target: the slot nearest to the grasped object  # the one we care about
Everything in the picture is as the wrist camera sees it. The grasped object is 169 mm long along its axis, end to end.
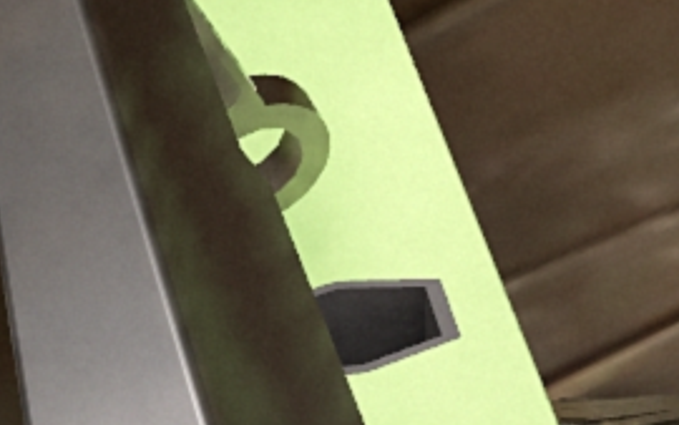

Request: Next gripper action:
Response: Swing the grasped object's back end 20° to the right and 6° further from the camera, pivoting on its leading end. Move the grasped object 6.5 mm to the right and 4.6 mm nearer to the camera. Then slide it straight in.
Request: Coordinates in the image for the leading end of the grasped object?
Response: (279, 192)
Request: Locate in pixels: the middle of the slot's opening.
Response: (348, 326)
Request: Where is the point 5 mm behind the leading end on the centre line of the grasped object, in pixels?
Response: (261, 168)
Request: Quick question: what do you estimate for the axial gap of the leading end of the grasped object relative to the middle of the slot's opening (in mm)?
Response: 17.0 mm
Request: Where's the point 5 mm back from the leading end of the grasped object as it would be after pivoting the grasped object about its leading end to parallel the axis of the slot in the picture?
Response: (277, 162)
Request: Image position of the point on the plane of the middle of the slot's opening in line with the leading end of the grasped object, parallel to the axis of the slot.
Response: (288, 289)
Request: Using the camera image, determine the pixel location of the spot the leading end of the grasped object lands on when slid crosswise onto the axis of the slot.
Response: (343, 228)
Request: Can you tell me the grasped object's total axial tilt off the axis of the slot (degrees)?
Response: 21°
